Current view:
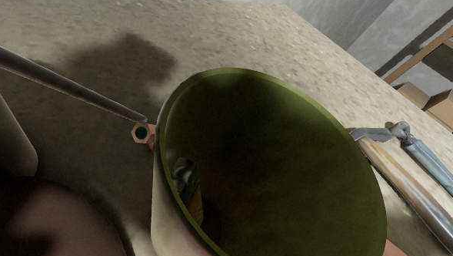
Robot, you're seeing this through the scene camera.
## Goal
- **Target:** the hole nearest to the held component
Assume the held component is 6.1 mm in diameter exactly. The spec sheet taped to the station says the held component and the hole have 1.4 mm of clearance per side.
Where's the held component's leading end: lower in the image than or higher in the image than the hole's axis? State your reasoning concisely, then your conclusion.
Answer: Leading end at (144, 120), hole at (141, 133)
Gap along the axis ≈ 1.9 mm
Pushed straight in, it lands at (145, 120)
Its miss has a component of 12.5 px toward the top of the picture
Scale that way ≈ 1.39 px/mm
Offset = 12.5 / 1.39 = 9.0 mm
=> Higher

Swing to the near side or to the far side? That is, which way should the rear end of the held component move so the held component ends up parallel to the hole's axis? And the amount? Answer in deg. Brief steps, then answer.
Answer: Leading end at (144, 120)
50 mm back along its center line: (83, 93)
If it were straight, that would be at (93, 110)
The difference has a component of 14.1 px to the far side
At about 1.96 px/mm, that's 14.1 / 1.96 = 7.2 mm
Its rear end leans asin(7.2 / 50) = 8° that way, so its leading end points to the near side
=> Near side, 8°

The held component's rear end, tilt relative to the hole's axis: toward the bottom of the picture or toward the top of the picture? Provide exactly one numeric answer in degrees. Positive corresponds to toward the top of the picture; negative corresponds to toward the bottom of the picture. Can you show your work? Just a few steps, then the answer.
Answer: Leading end at (144, 120)
50 mm back along its center line: (83, 93)
If it were straight, that would be at (93, 110)
The difference has a component of 15.3 px toward the top of the picture
At about 2.17 px/mm, that's 15.3 / 2.17 = 7.1 mm
Its rear end leans asin(7.1 / 50) = 8° that way, so its leading end points toward the bottom of the picture
=> 8

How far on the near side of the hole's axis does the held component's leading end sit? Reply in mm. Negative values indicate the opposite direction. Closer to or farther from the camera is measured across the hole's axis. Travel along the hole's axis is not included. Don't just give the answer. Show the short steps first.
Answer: Leading end at (144, 120), hole at (141, 133)
Gap along the axis ≈ 1.9 mm
Pushed straight in, it lands at (145, 120)
Its miss has a component of 2.5 px to the near side
Scale that way ≈ 1.31 px/mm
Offset = 2.5 / 1.31 = 1.9 mm
=> 1.9

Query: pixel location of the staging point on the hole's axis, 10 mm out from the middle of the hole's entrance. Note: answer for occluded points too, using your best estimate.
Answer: (134, 132)

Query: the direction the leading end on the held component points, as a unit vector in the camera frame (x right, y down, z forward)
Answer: [0.26, 0.18, 0.95]

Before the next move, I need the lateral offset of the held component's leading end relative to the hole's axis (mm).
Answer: 9.2 mm
